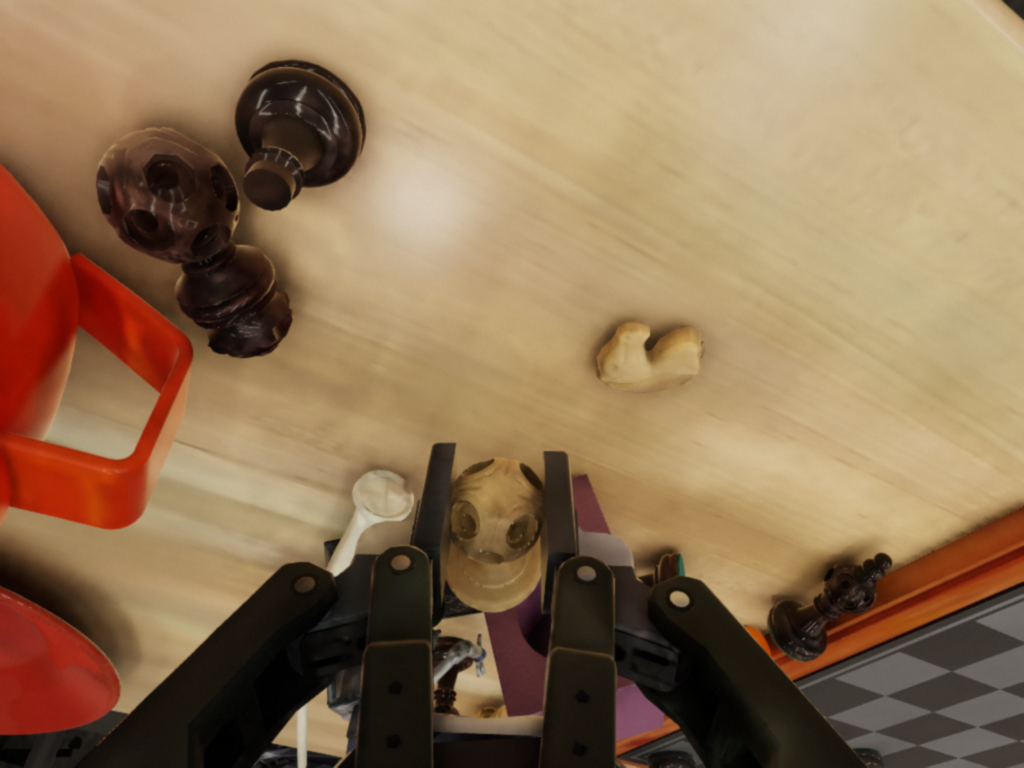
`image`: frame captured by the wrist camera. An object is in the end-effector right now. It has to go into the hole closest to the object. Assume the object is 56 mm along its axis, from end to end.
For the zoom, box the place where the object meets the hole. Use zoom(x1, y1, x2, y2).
zoom(350, 360, 750, 760)
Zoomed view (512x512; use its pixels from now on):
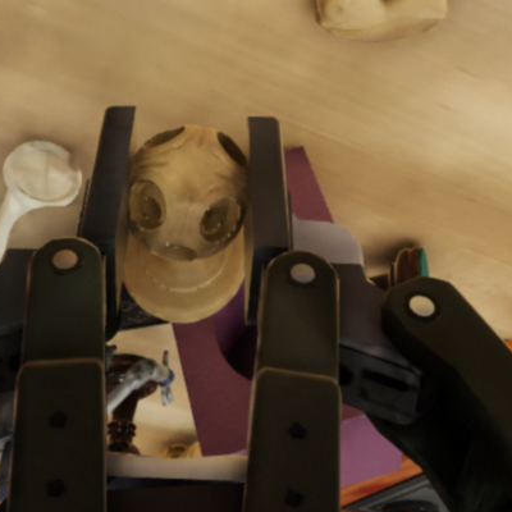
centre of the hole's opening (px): (278, 322)
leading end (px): (184, 259)
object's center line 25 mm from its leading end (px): (187, 224)
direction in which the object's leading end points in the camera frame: [-0.05, 0.52, 0.85]
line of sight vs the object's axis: 17°
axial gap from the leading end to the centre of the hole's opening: 36.1 mm
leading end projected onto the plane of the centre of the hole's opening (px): (201, 328)
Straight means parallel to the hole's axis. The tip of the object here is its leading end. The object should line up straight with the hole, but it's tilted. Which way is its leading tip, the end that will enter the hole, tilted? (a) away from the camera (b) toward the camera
a
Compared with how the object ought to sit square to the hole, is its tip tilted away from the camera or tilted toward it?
Away from the camera
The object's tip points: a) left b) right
a
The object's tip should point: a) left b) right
b
